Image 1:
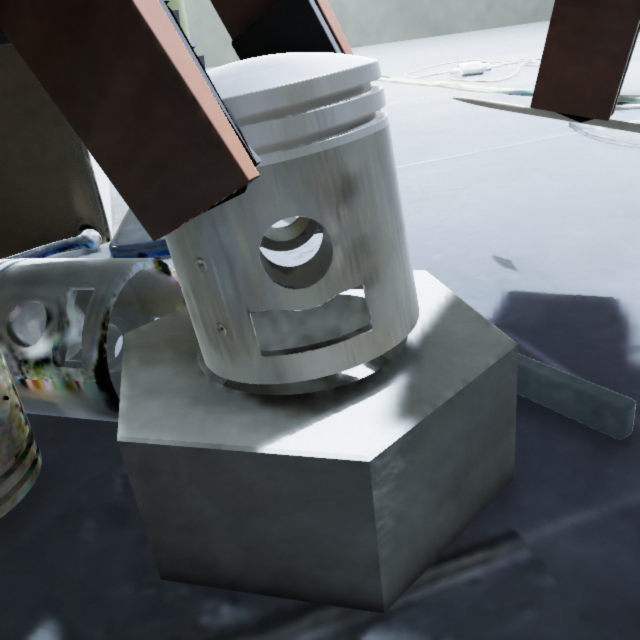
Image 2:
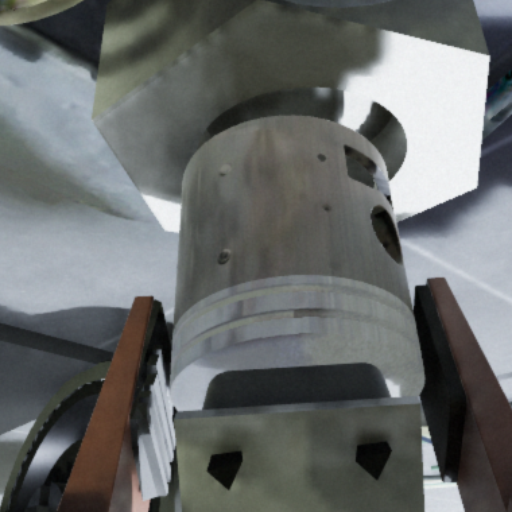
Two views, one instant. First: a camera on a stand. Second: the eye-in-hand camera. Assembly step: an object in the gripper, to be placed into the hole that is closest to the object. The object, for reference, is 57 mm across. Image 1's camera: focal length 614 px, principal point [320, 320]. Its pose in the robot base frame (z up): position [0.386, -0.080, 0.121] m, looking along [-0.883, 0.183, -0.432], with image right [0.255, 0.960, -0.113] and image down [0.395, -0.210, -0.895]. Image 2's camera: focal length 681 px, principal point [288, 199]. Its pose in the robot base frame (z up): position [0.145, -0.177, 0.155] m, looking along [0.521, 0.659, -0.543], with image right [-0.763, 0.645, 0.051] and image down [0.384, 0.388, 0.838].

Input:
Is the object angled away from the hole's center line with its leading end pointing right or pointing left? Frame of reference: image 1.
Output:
right
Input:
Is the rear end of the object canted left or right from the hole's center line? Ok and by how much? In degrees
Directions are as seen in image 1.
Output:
left, 5.3°
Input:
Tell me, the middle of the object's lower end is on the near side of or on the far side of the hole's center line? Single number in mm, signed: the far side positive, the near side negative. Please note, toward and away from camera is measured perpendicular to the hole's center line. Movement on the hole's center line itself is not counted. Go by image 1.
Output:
-7.2
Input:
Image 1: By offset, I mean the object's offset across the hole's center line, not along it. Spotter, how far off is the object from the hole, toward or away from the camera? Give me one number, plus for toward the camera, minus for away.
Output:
+7.2 mm
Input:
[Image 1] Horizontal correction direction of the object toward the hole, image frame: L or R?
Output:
L
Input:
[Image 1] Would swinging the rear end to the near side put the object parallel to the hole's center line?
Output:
yes
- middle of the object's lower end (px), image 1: [310, 327]
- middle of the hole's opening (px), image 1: [302, 336]
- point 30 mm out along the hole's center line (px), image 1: [287, 233]
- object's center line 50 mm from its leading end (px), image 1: [264, 133]
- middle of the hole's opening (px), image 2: [302, 158]
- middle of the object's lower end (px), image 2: [285, 188]
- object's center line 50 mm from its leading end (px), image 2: [295, 353]
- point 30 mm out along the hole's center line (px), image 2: [309, 254]
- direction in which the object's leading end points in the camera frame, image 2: [-0.05, -0.78, 0.63]
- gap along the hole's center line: 5.9 mm
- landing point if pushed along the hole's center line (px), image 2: [284, 171]
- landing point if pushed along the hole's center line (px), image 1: [313, 347]
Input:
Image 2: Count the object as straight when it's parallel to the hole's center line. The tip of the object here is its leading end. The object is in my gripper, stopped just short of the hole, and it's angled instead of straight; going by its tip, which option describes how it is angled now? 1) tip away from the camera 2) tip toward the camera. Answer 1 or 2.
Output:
1
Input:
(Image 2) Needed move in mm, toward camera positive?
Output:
5.6 mm
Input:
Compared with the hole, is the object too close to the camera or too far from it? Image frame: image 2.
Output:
Too far
